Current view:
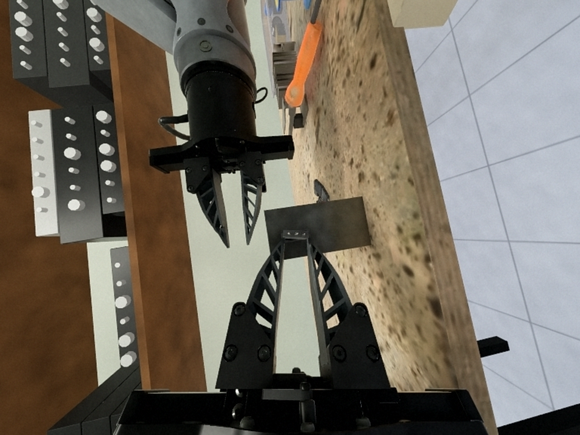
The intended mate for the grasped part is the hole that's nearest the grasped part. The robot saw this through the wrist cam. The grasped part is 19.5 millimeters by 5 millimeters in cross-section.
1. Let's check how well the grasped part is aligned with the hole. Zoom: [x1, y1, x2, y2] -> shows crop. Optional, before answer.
[250, 180, 350, 280]
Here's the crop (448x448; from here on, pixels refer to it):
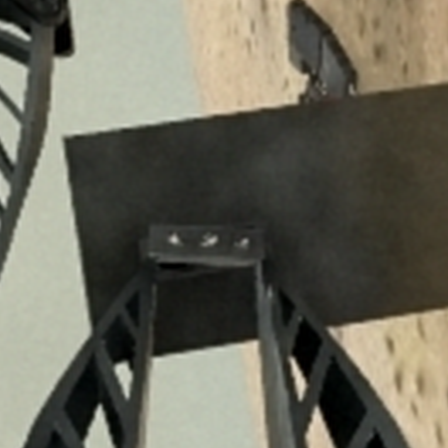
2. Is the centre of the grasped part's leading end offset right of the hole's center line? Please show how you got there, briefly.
Leading end at x=201, y=251, hole at x=206, y=250
Gap along the axis ≈ 9.2 mm
Pushed straight in, it lands at x=197, y=250
Its miss has a component of 8.8 px left
Scale that way ≈ 4.73 px/mm
Offset = 8.8 / 4.73 = 1.9 mm
So: no
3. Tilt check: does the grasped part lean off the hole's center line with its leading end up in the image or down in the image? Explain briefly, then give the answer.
Leading end at x=201, y=251
30 mm back along its center line: x=208, y=239
If it were straight, that would be at x=220, y=255
The difference has a component of 16.3 px up in the image
At about 6.2 px/mm, that's 16.3 / 6.2 = 2.6 mm
Its back end leans asin(2.6 / 30) = 5° that way, so its leading end points down in the image
So: down
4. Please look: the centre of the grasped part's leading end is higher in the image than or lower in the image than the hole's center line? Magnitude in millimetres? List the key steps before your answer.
Leading end at x=201, y=251, hole at x=206, y=250
Gap along the axis ≈ 9.2 mm
Pushed straight in, it lands at x=197, y=250
Its miss has a component of 0.1 px up in the image
Scale that way ≈ 4.74 px/mm
Offset = 0.1 / 4.74 = 0.0 mm
So: 0.0 mm
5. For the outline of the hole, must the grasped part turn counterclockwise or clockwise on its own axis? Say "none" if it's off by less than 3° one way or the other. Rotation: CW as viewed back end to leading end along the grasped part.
counterclockwise
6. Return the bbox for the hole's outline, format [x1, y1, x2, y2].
[151, 224, 260, 276]
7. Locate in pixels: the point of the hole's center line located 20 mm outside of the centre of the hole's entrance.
x=217, y=252
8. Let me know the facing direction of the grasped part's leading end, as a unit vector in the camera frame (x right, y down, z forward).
[-0.01, 0.17, 0.99]
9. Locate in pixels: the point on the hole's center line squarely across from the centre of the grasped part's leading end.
x=211, y=251
